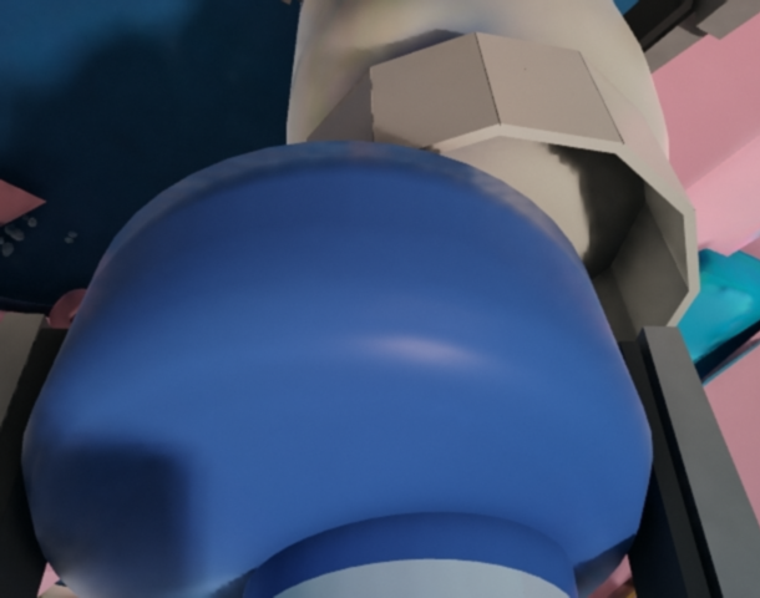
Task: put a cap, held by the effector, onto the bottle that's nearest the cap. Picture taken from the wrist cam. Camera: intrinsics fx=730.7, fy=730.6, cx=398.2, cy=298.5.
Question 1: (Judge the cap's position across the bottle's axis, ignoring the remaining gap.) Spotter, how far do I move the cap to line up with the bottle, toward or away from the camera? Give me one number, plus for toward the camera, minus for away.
-2 mm
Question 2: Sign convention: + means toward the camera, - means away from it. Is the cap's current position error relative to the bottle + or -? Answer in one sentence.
The error is +.
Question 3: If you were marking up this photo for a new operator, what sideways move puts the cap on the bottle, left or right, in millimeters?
Right, 19 mm
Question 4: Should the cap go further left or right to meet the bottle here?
right
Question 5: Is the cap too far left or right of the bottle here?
left
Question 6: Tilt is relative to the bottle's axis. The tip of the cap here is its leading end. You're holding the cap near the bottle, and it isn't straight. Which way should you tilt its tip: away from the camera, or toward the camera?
toward
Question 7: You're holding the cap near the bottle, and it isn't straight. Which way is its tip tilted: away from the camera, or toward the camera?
away
